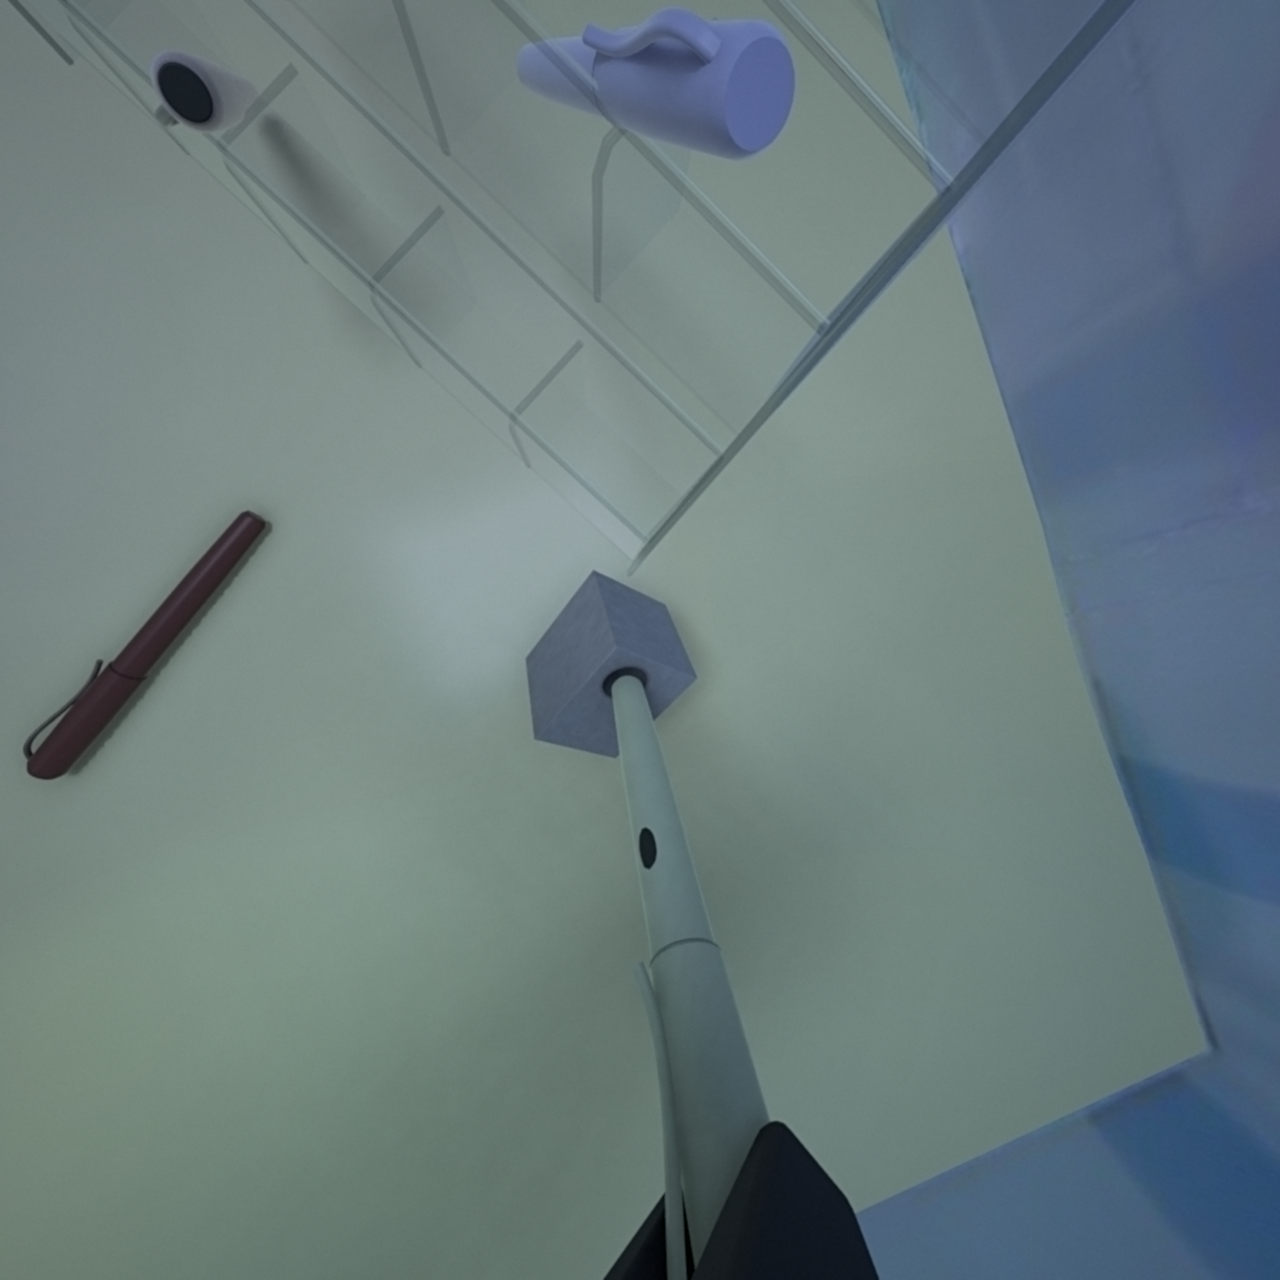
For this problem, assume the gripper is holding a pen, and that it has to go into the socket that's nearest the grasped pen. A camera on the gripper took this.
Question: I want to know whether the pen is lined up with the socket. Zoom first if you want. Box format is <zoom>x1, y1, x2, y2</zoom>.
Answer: <zoom>530, 600, 720, 790</zoom>
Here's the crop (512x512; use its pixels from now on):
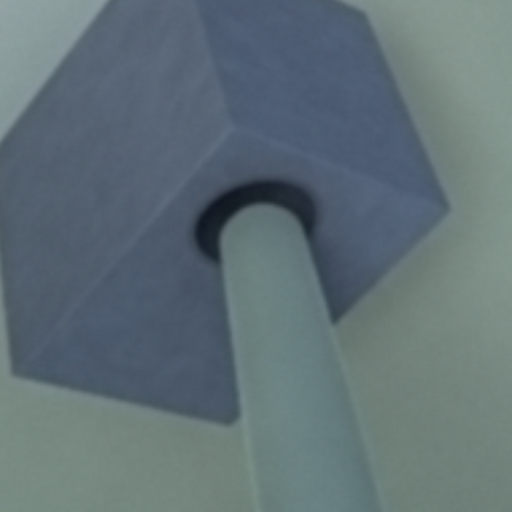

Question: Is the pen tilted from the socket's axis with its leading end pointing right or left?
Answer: Right

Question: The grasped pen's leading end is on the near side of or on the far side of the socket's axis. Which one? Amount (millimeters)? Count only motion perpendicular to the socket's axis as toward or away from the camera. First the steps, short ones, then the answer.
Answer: Leading end at (259,229), socket at (256,224)
Gap along the axis ≈ 2.7 mm
Pushed straight in, it lands at (254,213)
Its miss has a component of 11.0 px to the near side
Scale that way ≈ 5.32 px/mm
Offset = 11.0 / 5.32 = 2.1 mm
Answer: Near side, 2.1 mm

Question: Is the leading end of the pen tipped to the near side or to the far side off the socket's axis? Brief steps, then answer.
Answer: If it were straight, the pen would be seen about 50° from end-on
It's seen about 37° from end-on
Its rear end leans 50 - 37 = 13° to the near side, so its leading end points to the far side
Answer: Far side

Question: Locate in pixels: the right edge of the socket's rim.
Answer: (316,206)

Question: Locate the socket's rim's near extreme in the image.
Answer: (244,184)

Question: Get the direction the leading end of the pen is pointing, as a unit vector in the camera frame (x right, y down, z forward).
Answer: [-0.15, -0.51, 0.85]
